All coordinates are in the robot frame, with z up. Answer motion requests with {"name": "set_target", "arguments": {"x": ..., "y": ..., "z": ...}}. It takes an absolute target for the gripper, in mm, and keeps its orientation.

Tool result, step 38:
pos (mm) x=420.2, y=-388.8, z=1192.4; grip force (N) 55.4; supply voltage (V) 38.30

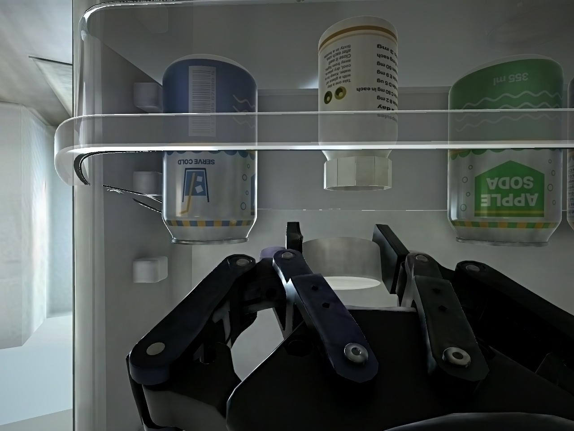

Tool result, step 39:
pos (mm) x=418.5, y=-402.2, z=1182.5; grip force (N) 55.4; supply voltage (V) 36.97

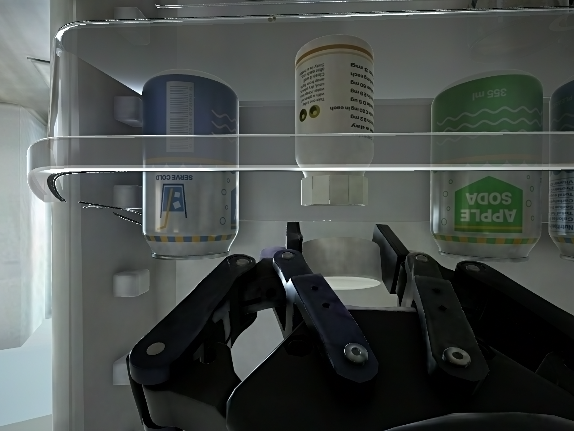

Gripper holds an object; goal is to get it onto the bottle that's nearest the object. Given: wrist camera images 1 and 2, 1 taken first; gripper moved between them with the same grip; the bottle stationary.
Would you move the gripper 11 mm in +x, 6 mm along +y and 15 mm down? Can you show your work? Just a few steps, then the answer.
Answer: Now at x=418.5, y=-402.2, z=1182.5
Move by x=11.0, y=6.0, z=-15.0
x: 418.5 + 11.0 = 429.5
y: -402.2 + 6.0 = -396.2
z: 1182.5 - 15.0 = 1167.5
Answer: {"name": "set_target", "arguments": {"x": 429.5, "y": -396.2, "z": 1167.5}}

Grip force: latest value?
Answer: 55.4 N
